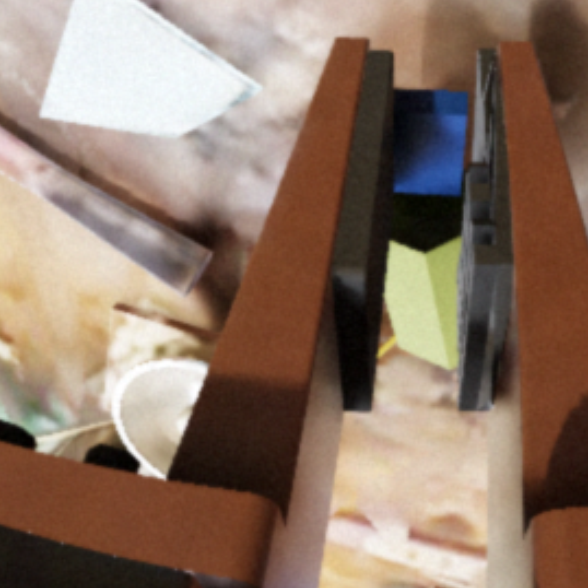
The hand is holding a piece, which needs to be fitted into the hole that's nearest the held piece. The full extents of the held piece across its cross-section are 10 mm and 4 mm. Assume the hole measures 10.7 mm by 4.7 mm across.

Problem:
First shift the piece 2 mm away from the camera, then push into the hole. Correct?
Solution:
Not yet. That move goes the wrong way. Swing the piece's tail end 7° left and 13° away from the camera, pivoting on its leading end. Turn it 2° counterclockwise, as seen from its tail end. Move the piece 2 mm towards the camera. Then push it straight in.
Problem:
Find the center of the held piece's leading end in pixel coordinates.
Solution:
(425, 182)
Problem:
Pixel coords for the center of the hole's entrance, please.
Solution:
(428, 203)
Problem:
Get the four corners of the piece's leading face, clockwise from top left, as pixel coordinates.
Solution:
(392, 169), (461, 173), (460, 195), (389, 191)
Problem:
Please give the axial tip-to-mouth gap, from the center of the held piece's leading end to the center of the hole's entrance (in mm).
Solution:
2
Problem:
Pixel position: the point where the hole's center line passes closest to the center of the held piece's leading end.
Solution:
(425, 191)
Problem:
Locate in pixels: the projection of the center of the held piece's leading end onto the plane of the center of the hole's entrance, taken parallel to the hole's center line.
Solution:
(428, 194)
